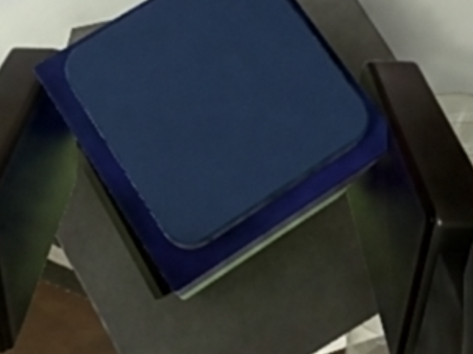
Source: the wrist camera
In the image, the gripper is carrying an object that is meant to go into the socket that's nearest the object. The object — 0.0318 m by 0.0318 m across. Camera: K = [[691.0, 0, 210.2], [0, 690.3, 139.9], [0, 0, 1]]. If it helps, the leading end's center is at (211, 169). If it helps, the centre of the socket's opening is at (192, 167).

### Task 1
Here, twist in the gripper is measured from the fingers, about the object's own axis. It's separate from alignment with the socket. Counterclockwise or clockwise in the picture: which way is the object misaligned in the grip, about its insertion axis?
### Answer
counterclockwise

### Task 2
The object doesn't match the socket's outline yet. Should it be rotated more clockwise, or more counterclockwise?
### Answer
It should be rotated more clockwise.

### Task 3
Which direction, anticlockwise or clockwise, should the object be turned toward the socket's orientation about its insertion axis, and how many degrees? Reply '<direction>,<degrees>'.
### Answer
clockwise,3

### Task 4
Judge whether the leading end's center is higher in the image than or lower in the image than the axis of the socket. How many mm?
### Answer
Lower, 1 mm

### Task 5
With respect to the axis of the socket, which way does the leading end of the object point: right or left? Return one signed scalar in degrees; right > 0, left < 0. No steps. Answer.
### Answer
0

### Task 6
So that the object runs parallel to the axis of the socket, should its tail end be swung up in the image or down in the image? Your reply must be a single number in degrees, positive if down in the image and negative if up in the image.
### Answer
4

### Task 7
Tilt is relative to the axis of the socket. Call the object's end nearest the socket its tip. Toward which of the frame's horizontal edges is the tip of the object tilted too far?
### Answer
Toward the bottom edge
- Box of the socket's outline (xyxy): [62, 42, 324, 301]
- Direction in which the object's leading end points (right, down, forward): [-0.01, 0.25, 0.97]

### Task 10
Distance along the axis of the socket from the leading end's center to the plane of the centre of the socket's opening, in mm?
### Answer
Unclear when looking along the axis: about 0 to 6 mm. A side view would settle it.
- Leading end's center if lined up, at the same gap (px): (192, 166)
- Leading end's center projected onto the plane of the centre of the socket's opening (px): (211, 171)
